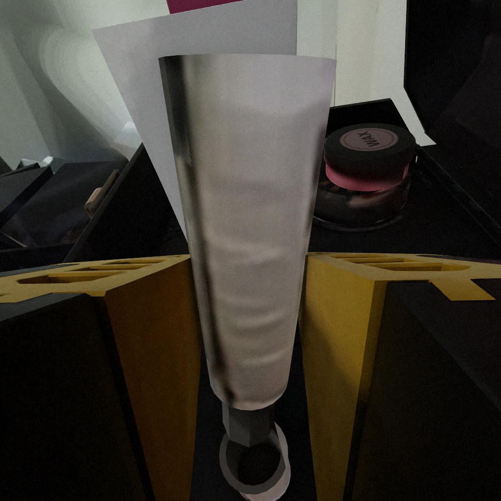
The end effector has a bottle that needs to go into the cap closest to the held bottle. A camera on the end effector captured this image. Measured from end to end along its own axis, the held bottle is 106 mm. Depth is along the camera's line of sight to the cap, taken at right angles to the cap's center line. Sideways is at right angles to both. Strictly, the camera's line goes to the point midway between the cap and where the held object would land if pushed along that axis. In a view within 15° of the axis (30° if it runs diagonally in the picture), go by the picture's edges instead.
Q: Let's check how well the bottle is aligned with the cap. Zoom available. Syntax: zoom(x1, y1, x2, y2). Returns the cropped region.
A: zoom(110, 241, 370, 501)
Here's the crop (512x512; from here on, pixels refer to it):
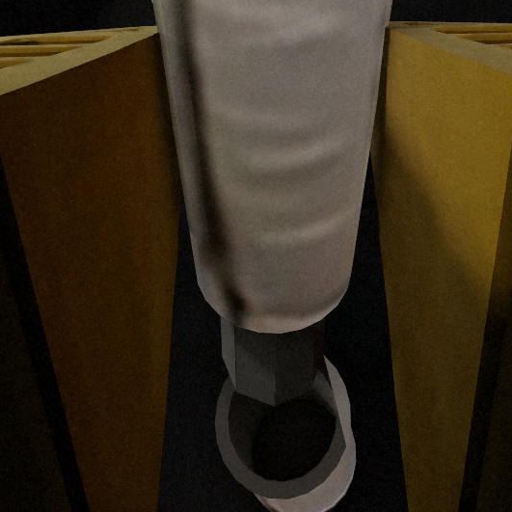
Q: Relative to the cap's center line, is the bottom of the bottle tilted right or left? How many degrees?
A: 13° left
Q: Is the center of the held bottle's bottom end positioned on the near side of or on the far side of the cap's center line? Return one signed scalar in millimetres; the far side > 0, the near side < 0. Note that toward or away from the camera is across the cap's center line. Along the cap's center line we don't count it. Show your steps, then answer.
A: Bottom at (272, 355), cap at (282, 414)
Gap along the axis ≈ 6.5 mm
Pushed straight in, it lands at (278, 369)
Its miss has a component of 41.3 px to the far side
Scale that way ≈ 6.12 px/mm
Offset = 41.3 / 6.12 = 6.7 mm
Answer: +6.7
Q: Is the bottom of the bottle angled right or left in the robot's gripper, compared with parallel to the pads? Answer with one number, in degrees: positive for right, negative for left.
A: -1
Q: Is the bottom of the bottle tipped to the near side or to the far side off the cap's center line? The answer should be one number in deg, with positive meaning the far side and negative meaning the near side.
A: -9
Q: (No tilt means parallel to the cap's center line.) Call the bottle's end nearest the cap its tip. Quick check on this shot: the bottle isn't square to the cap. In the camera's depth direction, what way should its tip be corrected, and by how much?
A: Away from the camera, 9°
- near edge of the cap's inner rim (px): (306, 474)
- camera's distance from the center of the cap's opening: 12.6 cm
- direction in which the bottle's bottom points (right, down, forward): [0.00, 0.88, 0.47]
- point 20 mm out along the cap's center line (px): (263, 371)
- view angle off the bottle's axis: 33°
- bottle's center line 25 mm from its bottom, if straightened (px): (247, 290)
